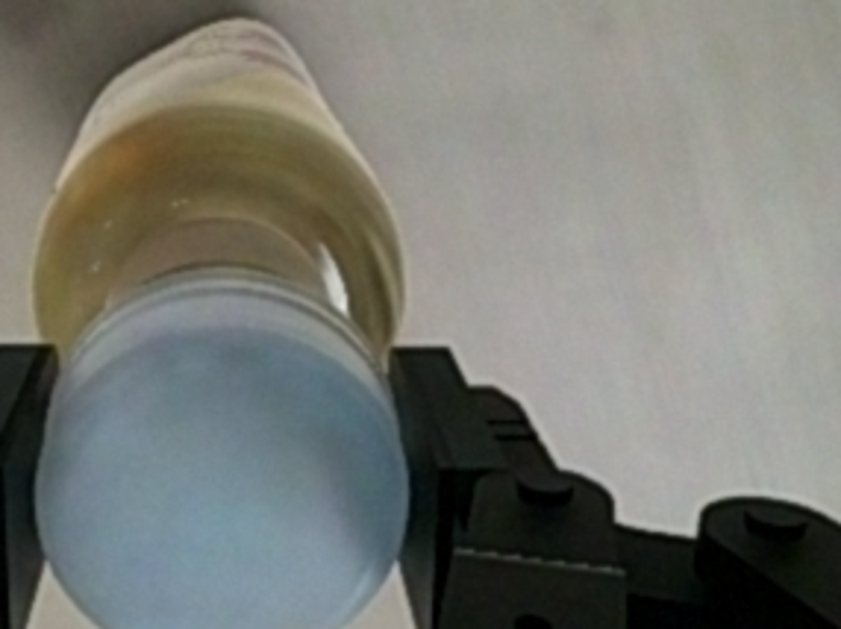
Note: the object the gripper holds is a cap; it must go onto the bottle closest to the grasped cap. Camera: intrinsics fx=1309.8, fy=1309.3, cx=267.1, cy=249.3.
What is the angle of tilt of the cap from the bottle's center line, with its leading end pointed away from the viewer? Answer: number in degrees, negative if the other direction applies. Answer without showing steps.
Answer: -2

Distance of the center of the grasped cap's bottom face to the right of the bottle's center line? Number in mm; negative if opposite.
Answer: 0.3

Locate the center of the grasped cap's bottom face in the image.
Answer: (222, 431)

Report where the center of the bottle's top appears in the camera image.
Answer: (219, 385)

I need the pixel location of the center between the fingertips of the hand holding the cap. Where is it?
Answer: (223, 438)

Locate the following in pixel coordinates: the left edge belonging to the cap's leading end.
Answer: (48, 432)

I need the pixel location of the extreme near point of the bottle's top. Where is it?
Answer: (219, 258)

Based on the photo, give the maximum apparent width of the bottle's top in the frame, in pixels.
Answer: 261 px

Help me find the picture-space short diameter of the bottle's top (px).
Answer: 244 px

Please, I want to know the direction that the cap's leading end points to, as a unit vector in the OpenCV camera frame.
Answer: [-0.04, -0.29, 0.96]

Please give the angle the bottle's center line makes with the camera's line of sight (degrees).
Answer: 21°

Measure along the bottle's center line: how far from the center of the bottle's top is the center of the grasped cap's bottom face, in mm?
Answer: 21.3 mm

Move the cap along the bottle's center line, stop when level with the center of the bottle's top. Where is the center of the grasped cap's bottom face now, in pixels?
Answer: (222, 368)

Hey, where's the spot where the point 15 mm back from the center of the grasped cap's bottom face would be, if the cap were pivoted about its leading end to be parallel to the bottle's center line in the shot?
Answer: (222, 486)
